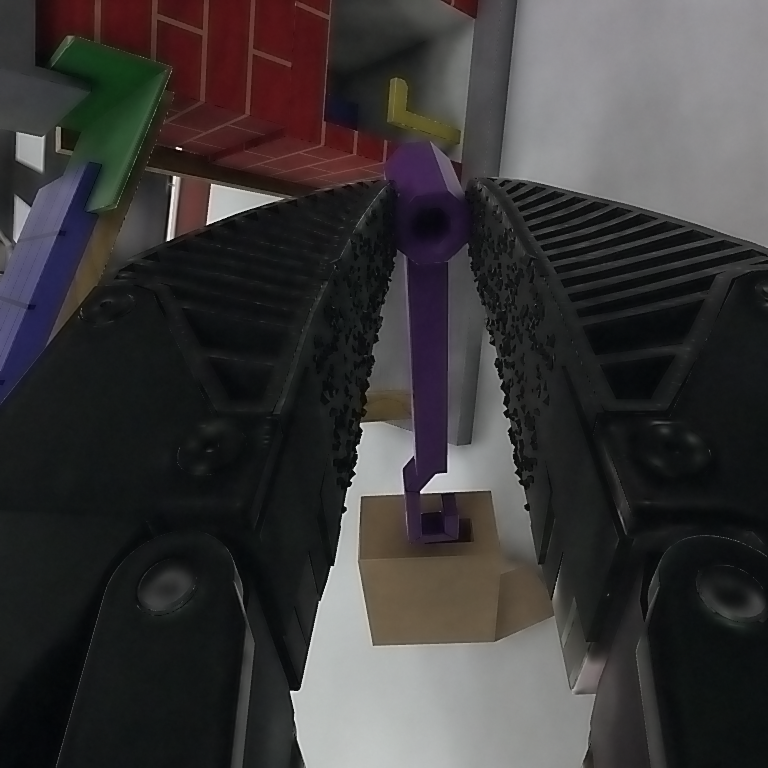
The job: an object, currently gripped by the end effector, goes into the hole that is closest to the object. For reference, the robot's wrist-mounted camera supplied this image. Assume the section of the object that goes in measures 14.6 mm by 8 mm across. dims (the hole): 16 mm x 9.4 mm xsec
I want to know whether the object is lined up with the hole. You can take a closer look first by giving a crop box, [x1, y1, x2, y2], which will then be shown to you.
[290, 340, 600, 650]
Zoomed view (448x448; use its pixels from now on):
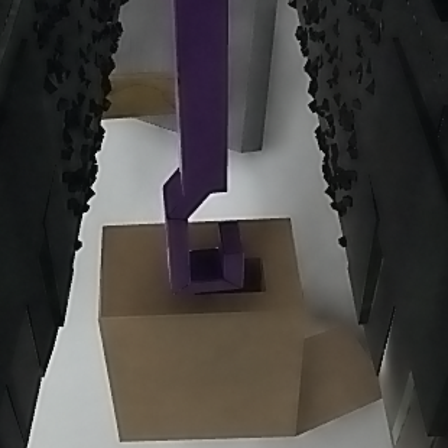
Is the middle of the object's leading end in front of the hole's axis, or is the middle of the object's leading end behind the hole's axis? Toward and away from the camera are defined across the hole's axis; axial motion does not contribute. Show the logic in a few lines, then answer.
Leading end at (205, 276), hole at (228, 275)
Gap along the axis ≈ 14.0 mm
Pushed straight in, it lands at (206, 315)
Its miss has a component of 39.8 px toward the viewer
Scale that way ≈ 3.84 px/mm
Offset = 39.8 / 3.84 = 10.4 mm
So: in front
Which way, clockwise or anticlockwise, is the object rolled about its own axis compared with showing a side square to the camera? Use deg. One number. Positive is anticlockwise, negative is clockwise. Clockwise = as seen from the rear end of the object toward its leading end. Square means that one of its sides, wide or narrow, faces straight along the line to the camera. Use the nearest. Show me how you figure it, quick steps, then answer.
Across its leading end, its midline runs from (169, 279) to (240, 272)
Square to the camera, that would run from (169, 276) to (240, 275)
So it's rolled about 6° anticlockwise
So: 6
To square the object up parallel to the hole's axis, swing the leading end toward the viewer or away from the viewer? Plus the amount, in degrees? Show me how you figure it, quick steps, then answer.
If it were straight, the object would be seen about 36° from end-on
It's seen about 35° from end-on
Its rear end leans 36 - 35 = 1° toward the viewer, so its leading end points away from the viewer
So: 1 degree toward
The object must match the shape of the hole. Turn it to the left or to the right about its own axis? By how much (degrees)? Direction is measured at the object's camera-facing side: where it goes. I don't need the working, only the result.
4 degrees left
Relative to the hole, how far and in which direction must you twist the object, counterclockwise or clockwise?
Twist it 4° clockwise.
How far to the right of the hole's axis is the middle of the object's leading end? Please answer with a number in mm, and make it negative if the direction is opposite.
-5.0
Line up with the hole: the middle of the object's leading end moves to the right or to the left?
right
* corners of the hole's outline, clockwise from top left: (192, 260), (261, 257), (266, 291), (193, 294)
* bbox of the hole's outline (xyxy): [192, 257, 266, 294]
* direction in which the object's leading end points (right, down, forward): [0.07, 0.75, 0.66]
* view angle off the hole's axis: 36 degrees
